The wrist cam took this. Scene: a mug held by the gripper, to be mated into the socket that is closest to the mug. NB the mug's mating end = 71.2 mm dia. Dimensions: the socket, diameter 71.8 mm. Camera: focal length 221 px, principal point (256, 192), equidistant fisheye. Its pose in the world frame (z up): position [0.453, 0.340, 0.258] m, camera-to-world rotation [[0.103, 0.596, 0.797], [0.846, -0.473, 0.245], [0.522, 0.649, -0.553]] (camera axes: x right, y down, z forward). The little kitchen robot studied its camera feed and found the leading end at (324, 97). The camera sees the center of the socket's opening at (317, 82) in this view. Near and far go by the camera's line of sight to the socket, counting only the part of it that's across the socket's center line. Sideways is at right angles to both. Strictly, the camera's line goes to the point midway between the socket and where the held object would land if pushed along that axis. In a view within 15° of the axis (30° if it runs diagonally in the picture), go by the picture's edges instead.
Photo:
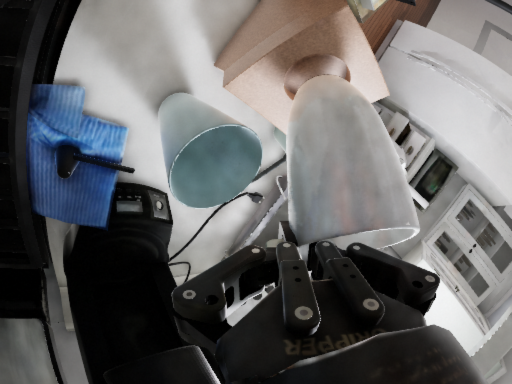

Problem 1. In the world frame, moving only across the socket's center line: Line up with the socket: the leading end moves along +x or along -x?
-x

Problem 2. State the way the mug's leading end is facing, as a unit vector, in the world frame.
[-0.23, 0.52, -0.82]

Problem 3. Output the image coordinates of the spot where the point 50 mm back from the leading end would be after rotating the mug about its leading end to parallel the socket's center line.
(336, 135)

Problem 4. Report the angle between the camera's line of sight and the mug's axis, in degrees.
44°

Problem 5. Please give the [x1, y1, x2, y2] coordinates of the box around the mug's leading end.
[294, 73, 353, 117]

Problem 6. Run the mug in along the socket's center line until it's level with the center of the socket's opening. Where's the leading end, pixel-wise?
(321, 88)

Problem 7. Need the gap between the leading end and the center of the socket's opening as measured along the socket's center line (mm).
14.9 mm

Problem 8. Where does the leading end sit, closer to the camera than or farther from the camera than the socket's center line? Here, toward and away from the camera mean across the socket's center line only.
Farther

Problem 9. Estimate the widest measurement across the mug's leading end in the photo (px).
59 px

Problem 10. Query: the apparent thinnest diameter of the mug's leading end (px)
43 px

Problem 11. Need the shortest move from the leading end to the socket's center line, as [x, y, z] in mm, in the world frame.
[-8.2, -5.0, -0.8]

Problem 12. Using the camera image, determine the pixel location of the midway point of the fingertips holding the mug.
(292, 229)

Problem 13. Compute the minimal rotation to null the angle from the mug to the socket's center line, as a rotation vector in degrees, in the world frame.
[-1, 0, 0]

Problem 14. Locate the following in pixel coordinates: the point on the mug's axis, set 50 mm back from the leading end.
(335, 135)

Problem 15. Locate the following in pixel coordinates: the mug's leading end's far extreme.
(330, 116)

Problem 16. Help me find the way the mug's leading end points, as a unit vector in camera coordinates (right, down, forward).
[-0.02, -0.92, 0.40]
